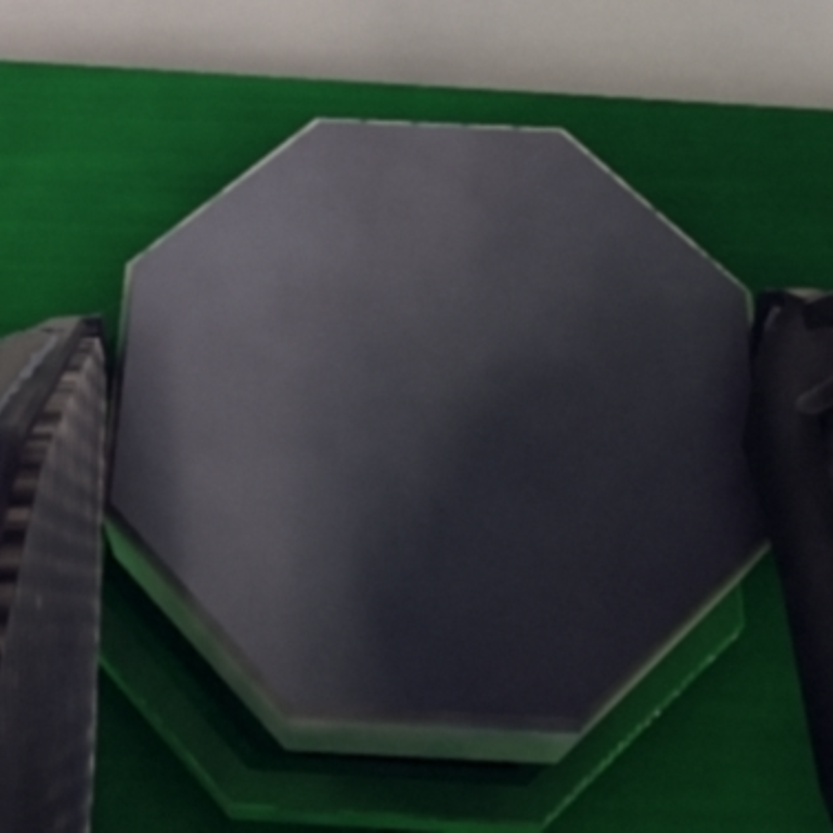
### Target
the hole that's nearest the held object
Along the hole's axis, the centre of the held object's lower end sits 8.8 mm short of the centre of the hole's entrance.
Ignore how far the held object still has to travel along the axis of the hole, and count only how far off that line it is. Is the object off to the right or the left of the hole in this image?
The right

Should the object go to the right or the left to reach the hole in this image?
The left

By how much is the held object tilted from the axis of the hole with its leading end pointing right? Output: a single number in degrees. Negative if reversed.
0

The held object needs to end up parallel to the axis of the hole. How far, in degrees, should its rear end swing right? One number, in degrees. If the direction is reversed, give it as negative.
0

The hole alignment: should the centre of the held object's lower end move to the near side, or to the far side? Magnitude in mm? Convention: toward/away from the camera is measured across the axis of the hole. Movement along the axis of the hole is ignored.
2 mm to the far side

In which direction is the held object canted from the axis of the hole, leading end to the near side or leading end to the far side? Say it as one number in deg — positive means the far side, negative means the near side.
4

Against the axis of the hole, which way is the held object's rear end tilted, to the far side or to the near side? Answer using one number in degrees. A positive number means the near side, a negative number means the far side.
4

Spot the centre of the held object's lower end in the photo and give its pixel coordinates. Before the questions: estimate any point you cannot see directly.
(424, 455)

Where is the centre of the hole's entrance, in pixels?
(393, 469)

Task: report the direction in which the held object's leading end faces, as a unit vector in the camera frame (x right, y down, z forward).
[0.00, 0.44, 0.90]

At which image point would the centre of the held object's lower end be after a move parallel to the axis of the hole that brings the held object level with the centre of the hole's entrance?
(413, 501)

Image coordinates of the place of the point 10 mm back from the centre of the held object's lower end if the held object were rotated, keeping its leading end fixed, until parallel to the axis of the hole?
(437, 395)

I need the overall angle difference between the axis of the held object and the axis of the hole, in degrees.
4
